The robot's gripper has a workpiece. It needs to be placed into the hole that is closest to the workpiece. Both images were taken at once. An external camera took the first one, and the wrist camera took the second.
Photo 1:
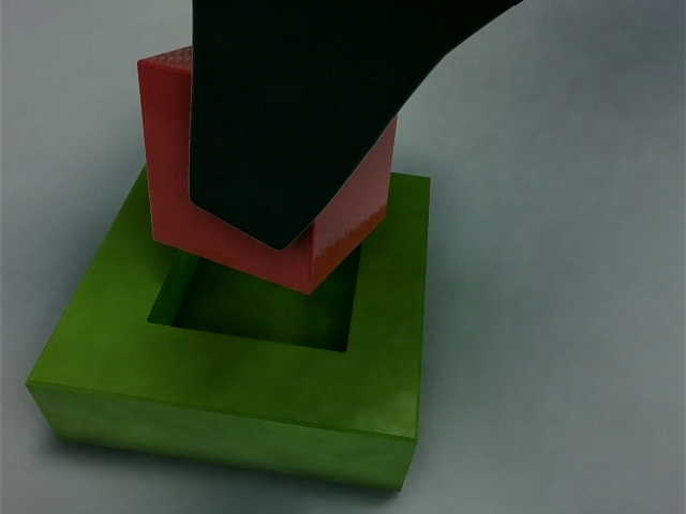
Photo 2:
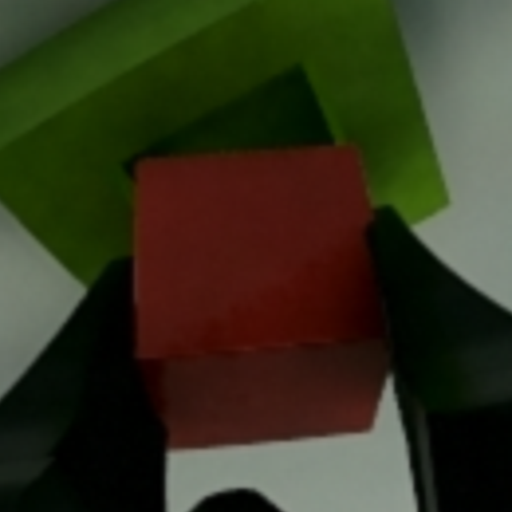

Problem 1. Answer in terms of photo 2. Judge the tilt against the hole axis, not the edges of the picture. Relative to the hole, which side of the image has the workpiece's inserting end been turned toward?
Right
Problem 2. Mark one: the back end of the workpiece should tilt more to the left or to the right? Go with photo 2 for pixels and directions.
right
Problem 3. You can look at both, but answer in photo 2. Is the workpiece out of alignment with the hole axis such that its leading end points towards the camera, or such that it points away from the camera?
towards
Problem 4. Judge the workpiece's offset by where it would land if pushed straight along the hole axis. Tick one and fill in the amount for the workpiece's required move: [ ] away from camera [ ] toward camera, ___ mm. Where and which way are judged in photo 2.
Away from camera, 2 mm
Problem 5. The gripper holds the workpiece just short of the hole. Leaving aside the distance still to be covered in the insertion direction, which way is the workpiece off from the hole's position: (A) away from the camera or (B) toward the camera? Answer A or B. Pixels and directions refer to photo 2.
B
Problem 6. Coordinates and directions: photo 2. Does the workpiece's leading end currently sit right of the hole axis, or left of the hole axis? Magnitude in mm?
3 mm left
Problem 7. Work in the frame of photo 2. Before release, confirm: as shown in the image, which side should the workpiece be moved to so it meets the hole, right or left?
Right
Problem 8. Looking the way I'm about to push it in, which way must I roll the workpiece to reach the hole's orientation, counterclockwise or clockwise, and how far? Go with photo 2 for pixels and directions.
Counterclockwise, 20°.
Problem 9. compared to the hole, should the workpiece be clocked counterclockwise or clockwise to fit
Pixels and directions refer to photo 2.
counterclockwise
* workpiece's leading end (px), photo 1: [276, 229]
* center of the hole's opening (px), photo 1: [266, 263]
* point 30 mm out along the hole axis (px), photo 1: [263, 169]
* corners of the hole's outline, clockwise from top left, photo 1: [202, 190], [366, 213], [346, 352], [145, 323]
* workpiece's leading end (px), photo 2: [248, 217]
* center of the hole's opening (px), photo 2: [248, 185]
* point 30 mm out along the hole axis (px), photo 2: [301, 289]
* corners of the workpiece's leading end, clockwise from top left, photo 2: [135, 157], [357, 142], [341, 266], [160, 281]
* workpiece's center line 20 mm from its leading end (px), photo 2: [257, 303]
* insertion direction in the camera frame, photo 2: [-0.40, -0.69, 0.61]
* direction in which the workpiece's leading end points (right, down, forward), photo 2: [-0.15, -0.81, 0.57]
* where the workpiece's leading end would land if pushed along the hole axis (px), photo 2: [233, 186]
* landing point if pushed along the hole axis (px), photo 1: [276, 256]
